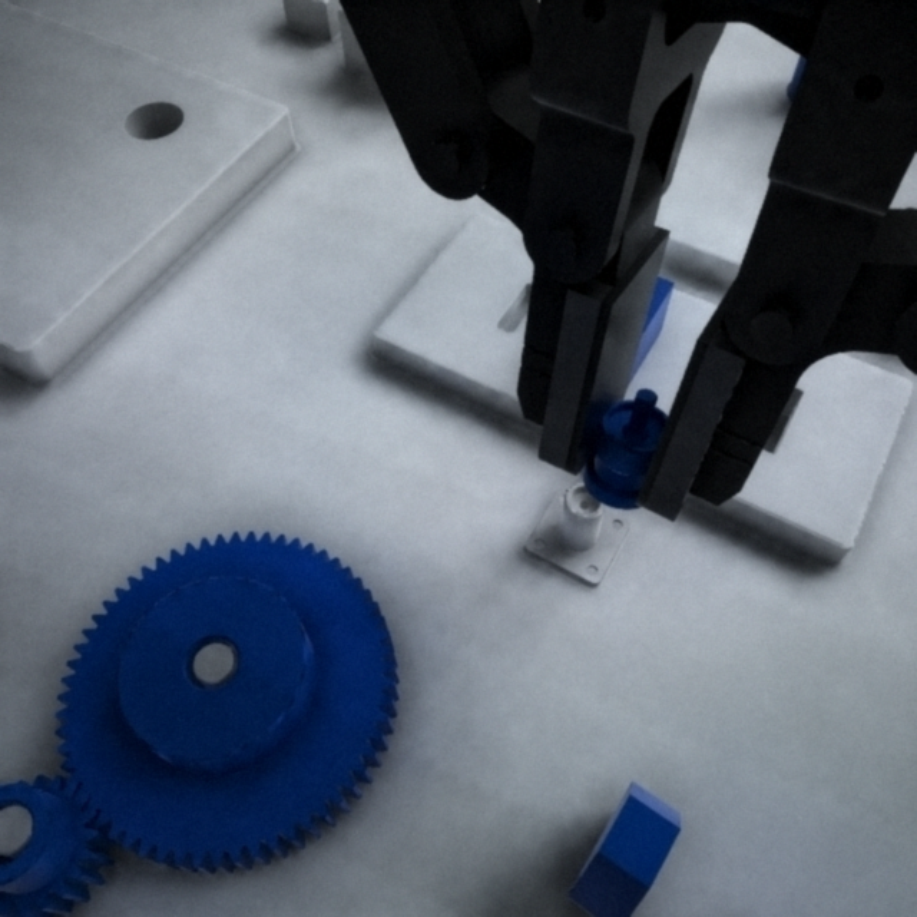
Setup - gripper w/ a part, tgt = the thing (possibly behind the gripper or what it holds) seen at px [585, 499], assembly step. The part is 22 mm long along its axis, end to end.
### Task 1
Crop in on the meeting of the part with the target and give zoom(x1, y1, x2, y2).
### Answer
zoom(490, 360, 740, 610)
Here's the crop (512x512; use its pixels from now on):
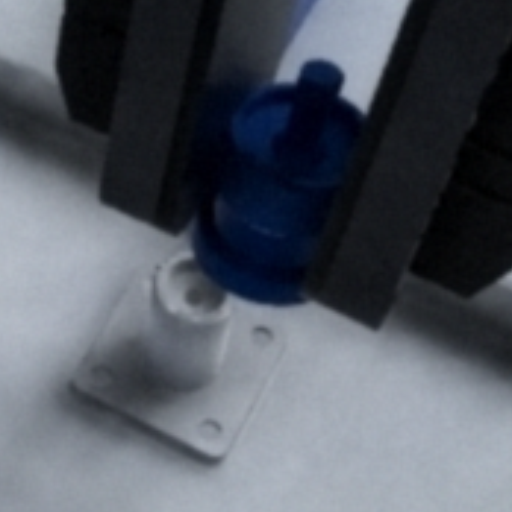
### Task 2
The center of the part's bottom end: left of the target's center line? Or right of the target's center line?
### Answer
Right
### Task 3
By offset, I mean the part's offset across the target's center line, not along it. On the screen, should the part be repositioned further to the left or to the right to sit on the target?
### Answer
It should be repositioned further to the left.
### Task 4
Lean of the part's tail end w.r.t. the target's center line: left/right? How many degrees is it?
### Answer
2° right
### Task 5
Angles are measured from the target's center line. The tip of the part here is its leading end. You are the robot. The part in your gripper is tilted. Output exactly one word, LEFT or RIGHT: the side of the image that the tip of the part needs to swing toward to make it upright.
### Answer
RIGHT
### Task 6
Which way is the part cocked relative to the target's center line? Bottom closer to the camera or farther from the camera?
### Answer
Closer
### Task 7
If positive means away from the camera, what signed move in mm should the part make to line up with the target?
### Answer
+3.8 mm
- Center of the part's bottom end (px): [266, 248]
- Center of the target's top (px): [196, 286]
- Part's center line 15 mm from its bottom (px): [304, 130]
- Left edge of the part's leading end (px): [190, 228]
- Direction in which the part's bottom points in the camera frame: [-0.06, 0.66, 0.75]
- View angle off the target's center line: 30°
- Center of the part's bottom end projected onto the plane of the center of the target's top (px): [244, 332]
